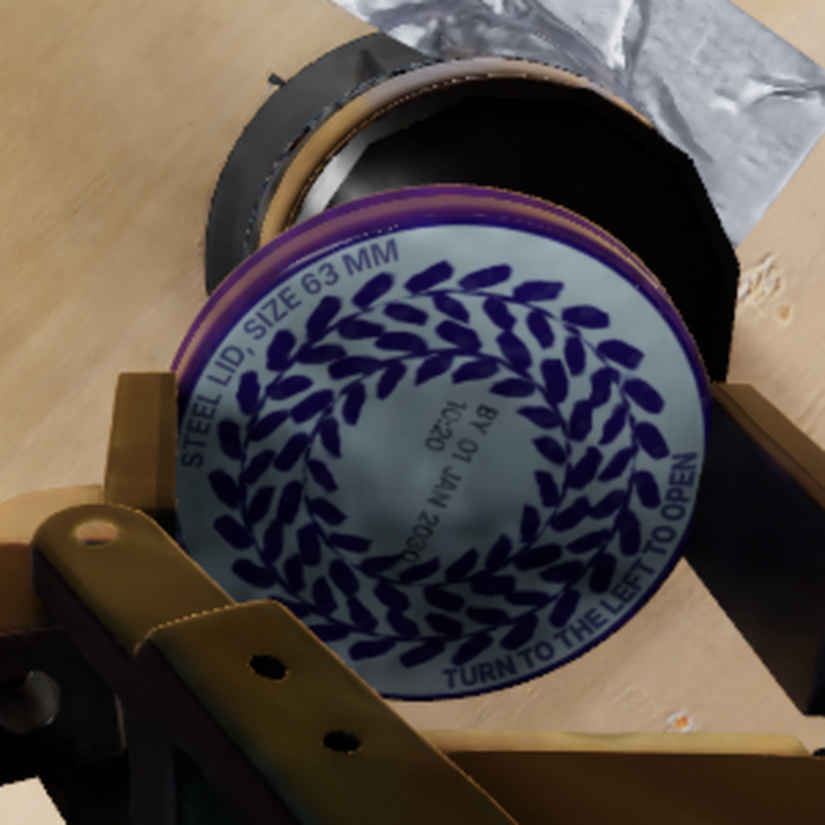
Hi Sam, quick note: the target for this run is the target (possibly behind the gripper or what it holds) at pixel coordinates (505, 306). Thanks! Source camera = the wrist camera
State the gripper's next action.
Tilt the grasped lid's tail end 7 deg left and 16 deg toward the top of the picture, pivoting on its leading end. Shift the grasped lid 10.7 mm right and 16.2 mm toward the top of the picture. Then slide it straight on.
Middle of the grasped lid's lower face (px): (426, 445)
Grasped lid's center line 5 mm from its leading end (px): (433, 464)
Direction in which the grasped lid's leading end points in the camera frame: [0.00, -0.38, 0.93]
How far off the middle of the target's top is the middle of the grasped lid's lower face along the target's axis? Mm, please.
Can't tell exactly from nearly end-on: roughly 1 to 21 mm. A side view would help.
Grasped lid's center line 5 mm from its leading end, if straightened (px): (428, 453)
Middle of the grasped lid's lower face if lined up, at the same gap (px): (518, 316)
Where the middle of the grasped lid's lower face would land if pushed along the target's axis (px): (420, 425)
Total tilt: 18 deg
